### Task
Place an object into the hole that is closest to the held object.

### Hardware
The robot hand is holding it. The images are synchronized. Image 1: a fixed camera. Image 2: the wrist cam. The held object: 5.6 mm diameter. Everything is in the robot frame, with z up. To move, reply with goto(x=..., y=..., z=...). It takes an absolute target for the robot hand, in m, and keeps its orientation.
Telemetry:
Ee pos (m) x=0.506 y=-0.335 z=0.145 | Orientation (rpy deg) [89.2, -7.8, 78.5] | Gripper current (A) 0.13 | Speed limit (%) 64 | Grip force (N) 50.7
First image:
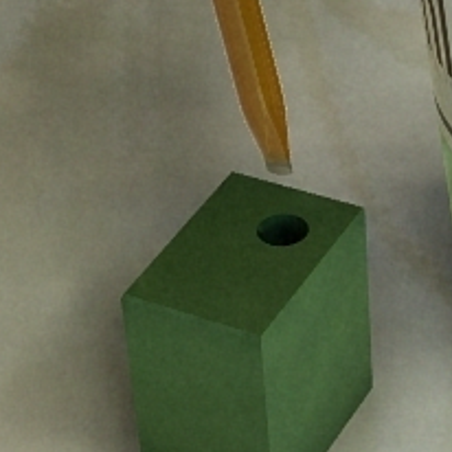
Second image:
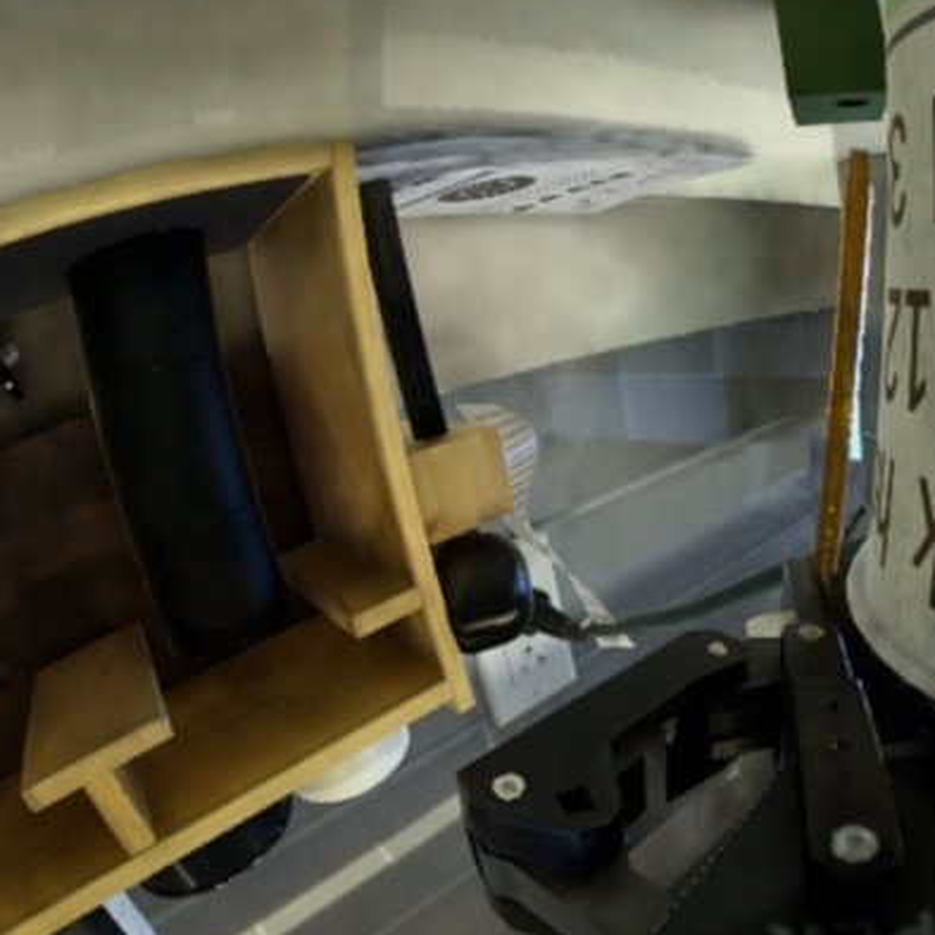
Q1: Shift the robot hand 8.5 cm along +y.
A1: goto(x=0.506, y=-0.250, z=0.145)
